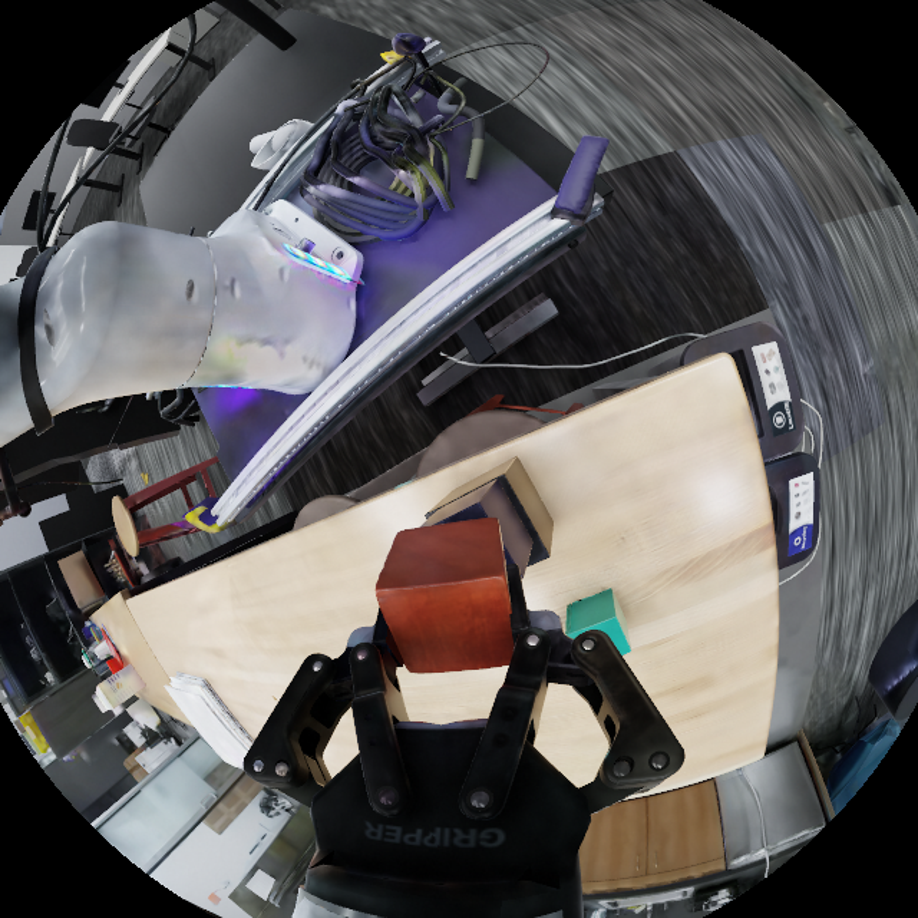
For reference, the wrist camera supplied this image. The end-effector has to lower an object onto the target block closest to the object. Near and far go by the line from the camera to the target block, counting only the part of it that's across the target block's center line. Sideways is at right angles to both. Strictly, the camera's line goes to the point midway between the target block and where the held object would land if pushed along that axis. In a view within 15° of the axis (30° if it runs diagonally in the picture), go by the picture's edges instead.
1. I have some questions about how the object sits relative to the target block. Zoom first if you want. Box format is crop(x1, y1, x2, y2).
crop(360, 420, 630, 690)
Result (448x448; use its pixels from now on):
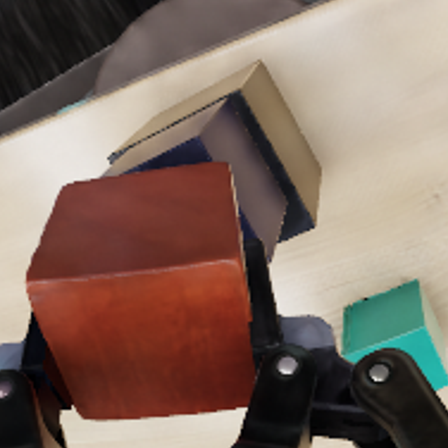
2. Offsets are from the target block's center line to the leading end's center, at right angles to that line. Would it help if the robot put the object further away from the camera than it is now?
Yes
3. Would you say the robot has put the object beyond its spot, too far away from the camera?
No
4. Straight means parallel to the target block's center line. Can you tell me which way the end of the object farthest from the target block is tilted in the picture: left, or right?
Right
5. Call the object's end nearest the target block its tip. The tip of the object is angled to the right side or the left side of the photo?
It is angled to the left side.
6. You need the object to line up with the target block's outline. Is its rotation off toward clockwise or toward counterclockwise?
It's off toward clockwise.
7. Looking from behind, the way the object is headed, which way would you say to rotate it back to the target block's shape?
Counterclockwise.
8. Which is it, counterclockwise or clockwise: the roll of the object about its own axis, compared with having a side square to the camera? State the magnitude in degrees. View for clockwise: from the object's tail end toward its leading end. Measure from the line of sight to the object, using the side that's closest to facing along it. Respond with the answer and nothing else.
15 degrees counterclockwise
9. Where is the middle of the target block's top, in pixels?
(173, 230)
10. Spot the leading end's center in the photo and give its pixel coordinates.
(160, 241)
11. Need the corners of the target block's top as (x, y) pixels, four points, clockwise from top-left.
(78, 194), (199, 136), (272, 264), (150, 308)
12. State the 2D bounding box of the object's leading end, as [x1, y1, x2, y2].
[61, 156, 251, 310]
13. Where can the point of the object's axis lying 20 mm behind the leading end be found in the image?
(157, 281)
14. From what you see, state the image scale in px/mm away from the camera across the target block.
2.6
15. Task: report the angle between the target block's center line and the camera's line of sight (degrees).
31
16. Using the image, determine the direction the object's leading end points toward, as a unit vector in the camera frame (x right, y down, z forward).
[0.04, -0.29, 0.95]
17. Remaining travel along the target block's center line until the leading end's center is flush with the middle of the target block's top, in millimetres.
14.6 mm
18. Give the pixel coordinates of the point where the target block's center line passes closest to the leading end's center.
(159, 250)
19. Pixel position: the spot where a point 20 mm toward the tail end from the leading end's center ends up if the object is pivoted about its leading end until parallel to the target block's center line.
(139, 273)
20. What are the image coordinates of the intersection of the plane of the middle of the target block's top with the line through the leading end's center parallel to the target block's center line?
(173, 221)
